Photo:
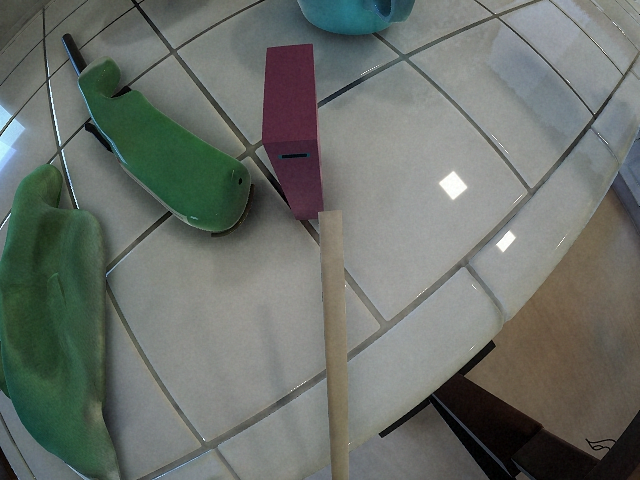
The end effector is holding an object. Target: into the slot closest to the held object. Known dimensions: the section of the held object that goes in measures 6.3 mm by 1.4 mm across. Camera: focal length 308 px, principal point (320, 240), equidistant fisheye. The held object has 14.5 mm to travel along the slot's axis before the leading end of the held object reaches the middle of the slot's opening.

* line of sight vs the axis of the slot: 63°
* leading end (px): (329, 210)
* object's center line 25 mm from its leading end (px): (333, 301)
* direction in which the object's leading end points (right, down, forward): [-0.05, -1.00, -0.08]
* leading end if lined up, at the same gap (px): (295, 207)
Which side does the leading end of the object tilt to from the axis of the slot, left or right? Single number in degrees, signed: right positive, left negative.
0
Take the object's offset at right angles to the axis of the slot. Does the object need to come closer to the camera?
Yes.
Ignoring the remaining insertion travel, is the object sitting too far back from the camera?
Yes.
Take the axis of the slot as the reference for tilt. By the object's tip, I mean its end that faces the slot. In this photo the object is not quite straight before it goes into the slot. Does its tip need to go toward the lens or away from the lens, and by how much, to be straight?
Away from the lens, 16°
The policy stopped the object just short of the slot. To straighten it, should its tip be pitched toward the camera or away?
Its tip should be pitched away from the camera.
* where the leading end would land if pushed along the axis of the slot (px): (326, 161)
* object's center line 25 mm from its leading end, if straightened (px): (334, 305)
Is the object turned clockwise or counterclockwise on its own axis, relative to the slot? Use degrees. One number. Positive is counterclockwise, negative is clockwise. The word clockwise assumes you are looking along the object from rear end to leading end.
0
